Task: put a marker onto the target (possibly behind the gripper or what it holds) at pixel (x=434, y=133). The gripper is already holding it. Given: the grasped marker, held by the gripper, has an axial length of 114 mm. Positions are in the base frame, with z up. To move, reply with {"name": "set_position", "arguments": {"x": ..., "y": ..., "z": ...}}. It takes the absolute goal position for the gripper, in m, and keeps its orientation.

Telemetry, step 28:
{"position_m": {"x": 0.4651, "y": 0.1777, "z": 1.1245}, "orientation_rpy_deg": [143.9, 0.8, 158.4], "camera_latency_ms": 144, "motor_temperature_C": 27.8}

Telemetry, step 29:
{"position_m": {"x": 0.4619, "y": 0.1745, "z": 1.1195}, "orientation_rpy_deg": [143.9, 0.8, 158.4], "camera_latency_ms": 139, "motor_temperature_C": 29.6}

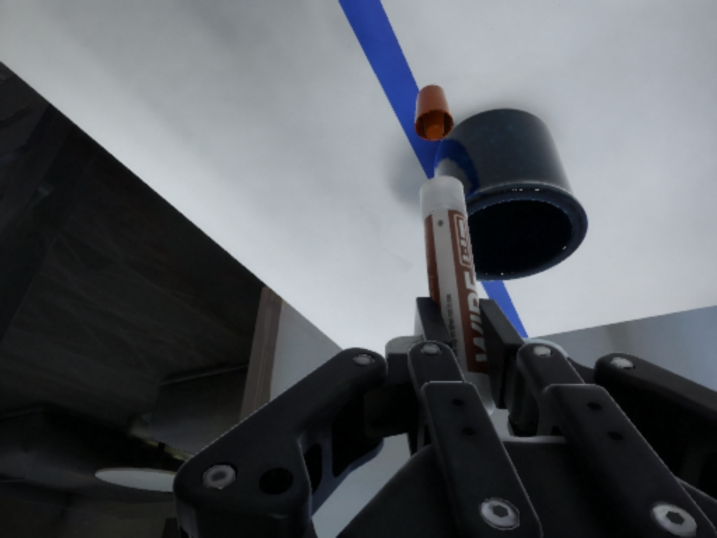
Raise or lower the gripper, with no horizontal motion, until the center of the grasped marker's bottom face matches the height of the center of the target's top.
{"name": "set_position", "arguments": {"x": 0.4619, "y": 0.1745, "z": 1.0765}}
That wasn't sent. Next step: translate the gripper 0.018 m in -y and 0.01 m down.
{"name": "set_position", "arguments": {"x": 0.4619, "y": 0.1565, "z": 1.1095}}
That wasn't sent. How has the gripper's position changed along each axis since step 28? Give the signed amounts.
{"x": -0.0032, "y": -0.0032, "z": -0.0050}
